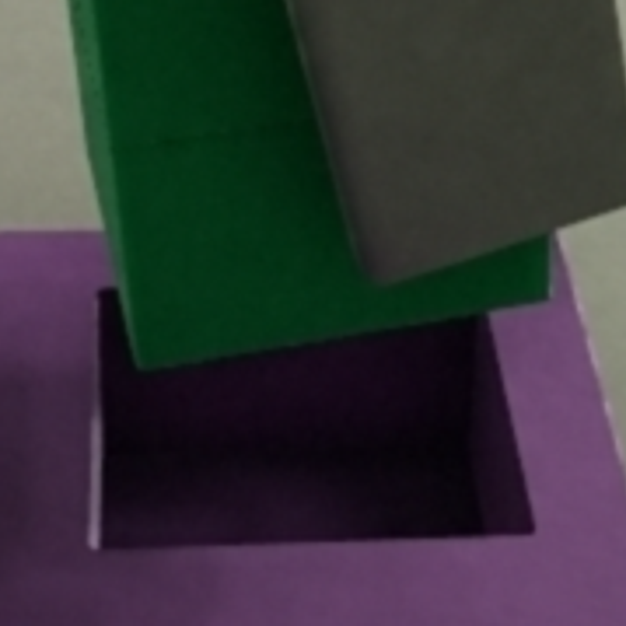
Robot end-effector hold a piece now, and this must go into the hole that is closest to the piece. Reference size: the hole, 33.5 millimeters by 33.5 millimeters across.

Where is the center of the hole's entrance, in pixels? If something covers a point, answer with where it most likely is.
[302, 403]
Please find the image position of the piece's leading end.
[307, 222]
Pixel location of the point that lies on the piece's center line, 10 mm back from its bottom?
[300, 116]
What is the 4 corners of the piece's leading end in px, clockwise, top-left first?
[86, 151], [449, 96], [554, 301], [137, 373]
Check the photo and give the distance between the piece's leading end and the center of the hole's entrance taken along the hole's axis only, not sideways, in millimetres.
13
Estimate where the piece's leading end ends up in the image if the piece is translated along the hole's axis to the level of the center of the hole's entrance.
[303, 356]
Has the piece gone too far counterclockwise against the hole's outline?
Yes
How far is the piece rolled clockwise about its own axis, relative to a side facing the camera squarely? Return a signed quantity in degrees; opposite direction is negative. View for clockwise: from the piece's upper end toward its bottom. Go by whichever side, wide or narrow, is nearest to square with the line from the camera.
-9
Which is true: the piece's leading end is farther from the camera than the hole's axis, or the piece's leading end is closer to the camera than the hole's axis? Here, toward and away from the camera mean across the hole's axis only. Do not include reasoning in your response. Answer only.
farther
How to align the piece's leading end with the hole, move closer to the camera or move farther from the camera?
closer
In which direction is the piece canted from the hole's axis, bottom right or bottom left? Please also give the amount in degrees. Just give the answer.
5° right
